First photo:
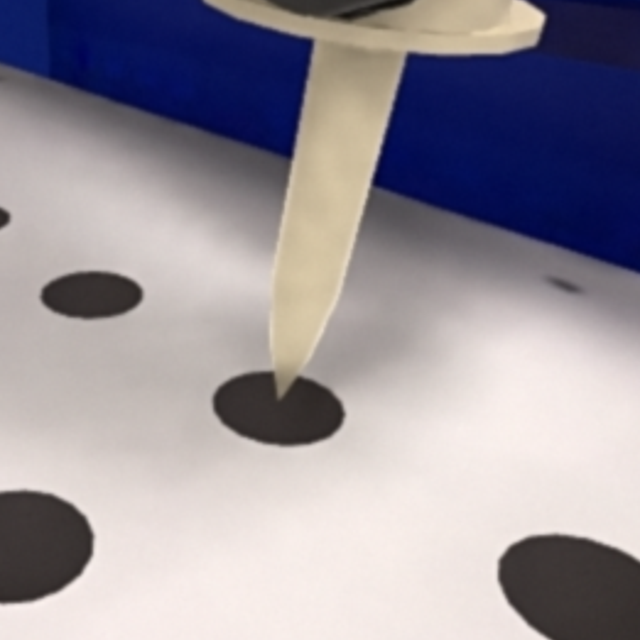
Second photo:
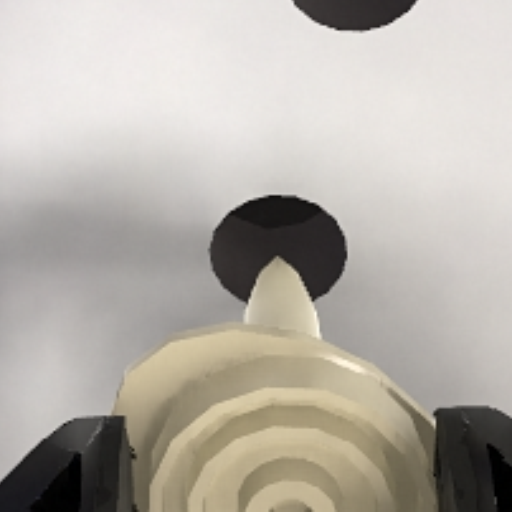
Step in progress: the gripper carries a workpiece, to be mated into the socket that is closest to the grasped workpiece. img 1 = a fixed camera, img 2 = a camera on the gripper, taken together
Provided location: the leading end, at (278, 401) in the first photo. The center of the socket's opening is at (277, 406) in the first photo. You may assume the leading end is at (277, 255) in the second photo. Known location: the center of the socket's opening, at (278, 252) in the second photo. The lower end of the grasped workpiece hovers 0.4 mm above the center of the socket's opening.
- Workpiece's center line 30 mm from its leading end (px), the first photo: (361, 44)
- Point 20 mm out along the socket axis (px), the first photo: (283, 166)
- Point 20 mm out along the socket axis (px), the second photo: (287, 421)
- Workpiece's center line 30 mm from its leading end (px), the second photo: (287, 450)
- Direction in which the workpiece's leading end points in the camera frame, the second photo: [0.08, -0.28, 0.96]
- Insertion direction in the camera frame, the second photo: [0.06, -0.45, 0.89]
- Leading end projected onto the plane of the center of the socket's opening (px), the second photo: (277, 252)
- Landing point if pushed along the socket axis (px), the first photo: (278, 406)
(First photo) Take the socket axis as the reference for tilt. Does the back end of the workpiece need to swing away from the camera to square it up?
Yes
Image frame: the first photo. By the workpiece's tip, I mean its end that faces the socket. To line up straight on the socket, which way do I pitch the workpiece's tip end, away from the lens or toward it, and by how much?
Toward the lens, 5°
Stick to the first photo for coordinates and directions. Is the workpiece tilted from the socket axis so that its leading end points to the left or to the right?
Left
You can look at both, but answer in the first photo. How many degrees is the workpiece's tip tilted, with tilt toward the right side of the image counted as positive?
-9°
